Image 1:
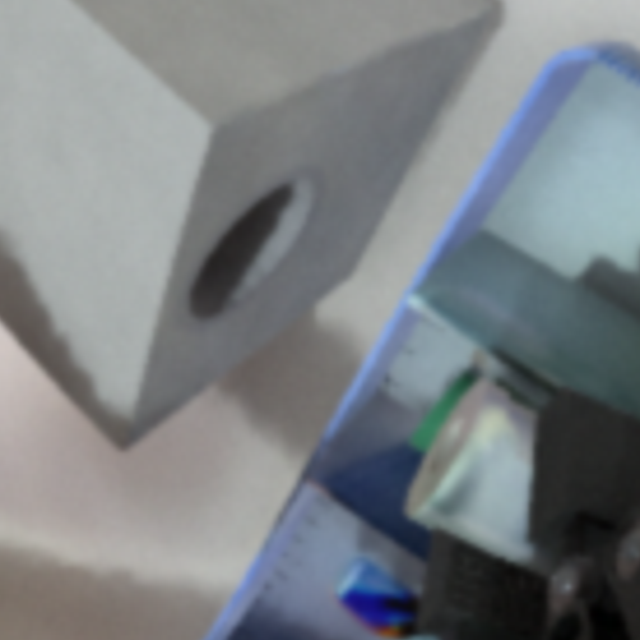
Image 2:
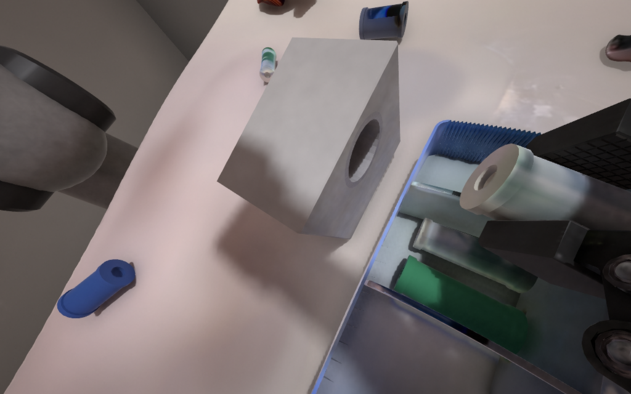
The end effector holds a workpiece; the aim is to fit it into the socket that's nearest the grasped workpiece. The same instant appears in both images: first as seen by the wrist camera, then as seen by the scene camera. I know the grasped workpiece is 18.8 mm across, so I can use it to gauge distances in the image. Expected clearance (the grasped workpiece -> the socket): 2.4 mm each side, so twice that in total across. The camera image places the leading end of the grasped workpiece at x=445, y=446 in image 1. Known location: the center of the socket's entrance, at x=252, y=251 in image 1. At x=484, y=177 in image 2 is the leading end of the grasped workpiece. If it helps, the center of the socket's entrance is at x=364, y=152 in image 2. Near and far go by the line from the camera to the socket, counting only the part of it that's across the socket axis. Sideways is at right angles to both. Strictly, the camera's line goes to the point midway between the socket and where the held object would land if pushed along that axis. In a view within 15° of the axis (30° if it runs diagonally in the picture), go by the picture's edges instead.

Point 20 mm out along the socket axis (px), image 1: x=368, y=349
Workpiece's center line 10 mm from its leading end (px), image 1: x=517, y=485
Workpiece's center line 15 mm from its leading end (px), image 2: x=548, y=204
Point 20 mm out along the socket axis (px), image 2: x=420, y=170
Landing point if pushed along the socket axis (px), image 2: x=363, y=141
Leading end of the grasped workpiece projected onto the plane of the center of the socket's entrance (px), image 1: x=225, y=262

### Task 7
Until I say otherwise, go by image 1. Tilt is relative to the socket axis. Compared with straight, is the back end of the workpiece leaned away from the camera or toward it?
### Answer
Away from the camera

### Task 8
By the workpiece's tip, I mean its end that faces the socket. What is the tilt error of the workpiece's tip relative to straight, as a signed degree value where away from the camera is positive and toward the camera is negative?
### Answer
-11°

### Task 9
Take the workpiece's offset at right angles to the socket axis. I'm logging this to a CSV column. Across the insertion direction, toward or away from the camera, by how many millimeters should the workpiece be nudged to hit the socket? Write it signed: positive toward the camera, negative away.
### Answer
-4.9

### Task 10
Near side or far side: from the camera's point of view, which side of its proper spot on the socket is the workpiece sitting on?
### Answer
Near side

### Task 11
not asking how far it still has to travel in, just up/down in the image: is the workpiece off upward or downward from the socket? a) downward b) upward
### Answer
a

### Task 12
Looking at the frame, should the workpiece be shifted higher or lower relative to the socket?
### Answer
Higher

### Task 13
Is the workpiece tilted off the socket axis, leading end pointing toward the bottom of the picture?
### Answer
Yes

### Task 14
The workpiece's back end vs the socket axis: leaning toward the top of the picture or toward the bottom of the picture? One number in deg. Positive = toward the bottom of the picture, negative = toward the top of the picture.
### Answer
-9

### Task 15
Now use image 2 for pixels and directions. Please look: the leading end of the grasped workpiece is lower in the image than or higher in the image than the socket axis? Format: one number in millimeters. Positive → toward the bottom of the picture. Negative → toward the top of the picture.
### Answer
-3.4

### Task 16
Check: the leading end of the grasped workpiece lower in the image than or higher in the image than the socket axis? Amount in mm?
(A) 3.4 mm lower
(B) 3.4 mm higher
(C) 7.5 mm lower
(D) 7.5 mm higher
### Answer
B

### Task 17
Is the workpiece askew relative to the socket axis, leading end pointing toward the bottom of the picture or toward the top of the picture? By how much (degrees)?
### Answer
7 degrees up

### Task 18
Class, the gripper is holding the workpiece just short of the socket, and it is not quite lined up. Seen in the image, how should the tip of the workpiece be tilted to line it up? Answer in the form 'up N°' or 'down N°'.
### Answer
down 7°
